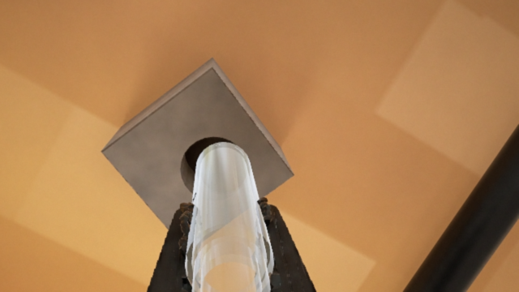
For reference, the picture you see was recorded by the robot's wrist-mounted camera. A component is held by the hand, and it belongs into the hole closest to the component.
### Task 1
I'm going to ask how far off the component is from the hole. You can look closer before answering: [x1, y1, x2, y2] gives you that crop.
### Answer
[130, 90, 310, 270]
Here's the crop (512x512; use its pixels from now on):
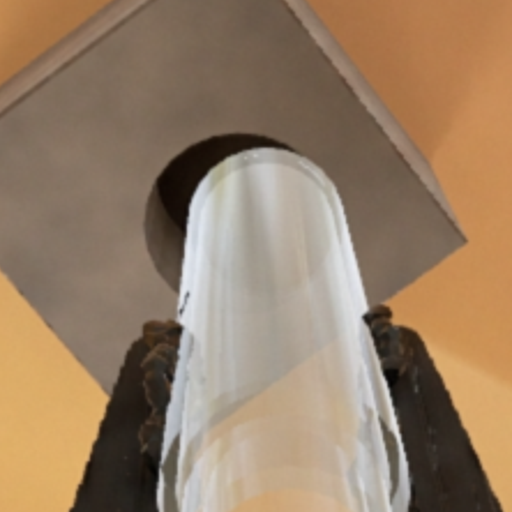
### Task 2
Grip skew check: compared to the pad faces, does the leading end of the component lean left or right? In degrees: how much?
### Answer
0°
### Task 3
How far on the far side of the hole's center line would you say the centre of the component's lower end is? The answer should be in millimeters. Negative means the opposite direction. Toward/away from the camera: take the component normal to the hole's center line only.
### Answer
-0.5
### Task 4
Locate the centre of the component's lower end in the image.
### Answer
(266, 220)
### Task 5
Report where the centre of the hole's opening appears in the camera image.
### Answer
(239, 225)
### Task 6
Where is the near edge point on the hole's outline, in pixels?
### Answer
(236, 132)
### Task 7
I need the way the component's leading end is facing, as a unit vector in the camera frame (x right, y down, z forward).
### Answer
[-0.08, -0.23, 0.97]
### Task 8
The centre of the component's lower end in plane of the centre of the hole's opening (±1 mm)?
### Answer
yes
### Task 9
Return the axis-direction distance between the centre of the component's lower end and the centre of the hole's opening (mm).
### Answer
0.2 mm
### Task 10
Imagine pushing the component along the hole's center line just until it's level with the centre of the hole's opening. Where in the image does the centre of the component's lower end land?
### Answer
(266, 220)
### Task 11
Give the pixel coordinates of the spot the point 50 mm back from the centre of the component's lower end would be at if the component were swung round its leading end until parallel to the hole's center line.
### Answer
(276, 396)
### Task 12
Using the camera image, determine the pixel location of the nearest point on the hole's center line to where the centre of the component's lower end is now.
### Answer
(239, 225)
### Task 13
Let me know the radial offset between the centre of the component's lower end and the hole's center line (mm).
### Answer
3.0 mm
